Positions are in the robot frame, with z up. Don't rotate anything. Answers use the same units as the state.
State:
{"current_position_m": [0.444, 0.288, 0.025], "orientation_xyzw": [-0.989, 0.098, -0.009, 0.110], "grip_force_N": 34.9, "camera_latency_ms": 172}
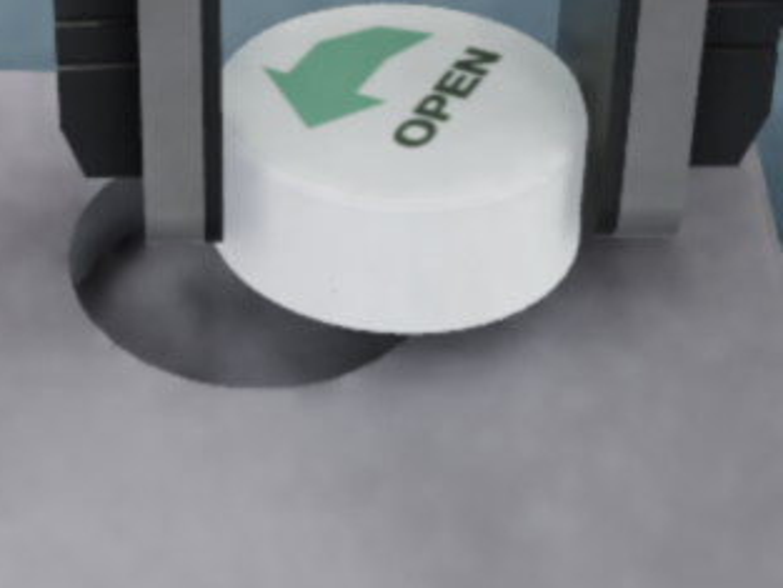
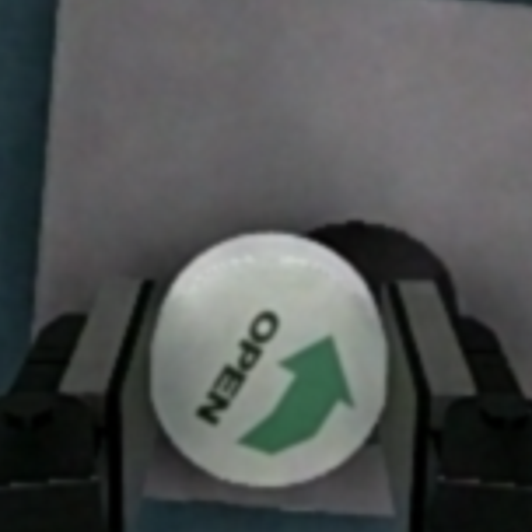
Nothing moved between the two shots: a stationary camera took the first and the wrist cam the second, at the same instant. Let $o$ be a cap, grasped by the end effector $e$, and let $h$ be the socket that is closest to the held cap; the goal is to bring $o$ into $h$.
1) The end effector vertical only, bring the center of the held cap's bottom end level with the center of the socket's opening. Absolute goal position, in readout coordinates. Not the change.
[0.444, 0.288, 0.021]
